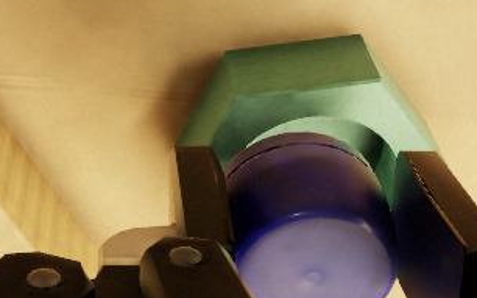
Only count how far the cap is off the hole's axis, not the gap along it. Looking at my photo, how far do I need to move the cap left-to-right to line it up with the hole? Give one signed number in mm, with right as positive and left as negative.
+3.8 mm
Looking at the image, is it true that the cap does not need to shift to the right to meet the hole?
No
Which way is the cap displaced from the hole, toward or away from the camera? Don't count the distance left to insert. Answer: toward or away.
toward
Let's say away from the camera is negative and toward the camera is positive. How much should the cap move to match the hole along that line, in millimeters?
-10.5 mm
